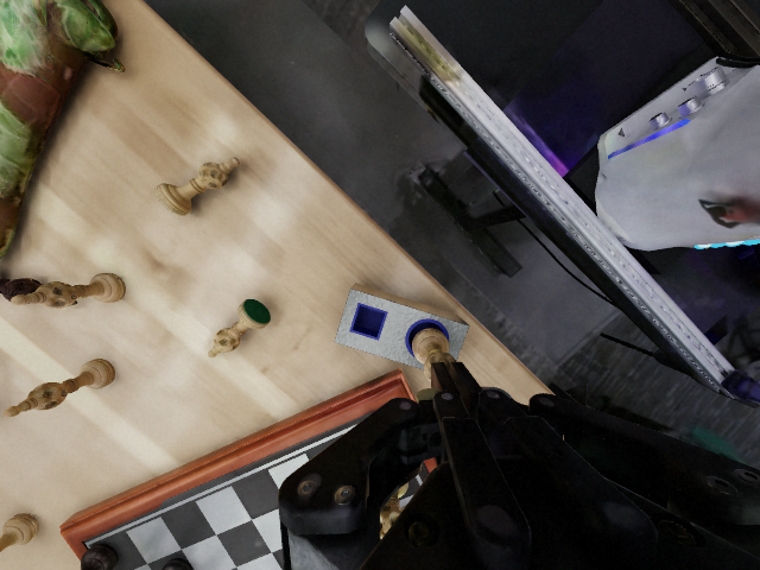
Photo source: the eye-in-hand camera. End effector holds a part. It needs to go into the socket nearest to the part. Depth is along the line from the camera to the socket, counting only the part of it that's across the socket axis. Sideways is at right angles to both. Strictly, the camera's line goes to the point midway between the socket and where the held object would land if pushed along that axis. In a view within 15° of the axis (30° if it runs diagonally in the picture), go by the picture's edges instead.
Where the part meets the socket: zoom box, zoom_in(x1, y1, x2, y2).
zoom_in(360, 270, 480, 390)
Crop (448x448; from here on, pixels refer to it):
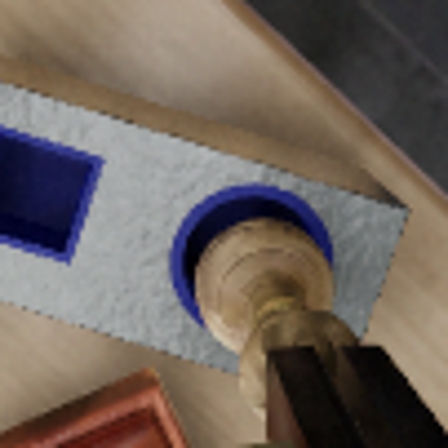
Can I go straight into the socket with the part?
Not yet. Shift the part 4.0 mm nearer to the camera. Then slide it straight in.
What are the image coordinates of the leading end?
(261, 281)
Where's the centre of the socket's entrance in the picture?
(251, 263)
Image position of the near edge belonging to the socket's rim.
(222, 202)
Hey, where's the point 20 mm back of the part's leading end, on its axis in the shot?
(278, 318)
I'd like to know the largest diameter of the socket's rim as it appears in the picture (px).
138
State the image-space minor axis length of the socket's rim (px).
132
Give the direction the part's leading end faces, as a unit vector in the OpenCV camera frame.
[0.01, -0.14, 0.99]
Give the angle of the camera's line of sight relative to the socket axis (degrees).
20
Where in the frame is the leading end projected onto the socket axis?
(252, 265)
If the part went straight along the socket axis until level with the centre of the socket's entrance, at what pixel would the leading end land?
(260, 279)
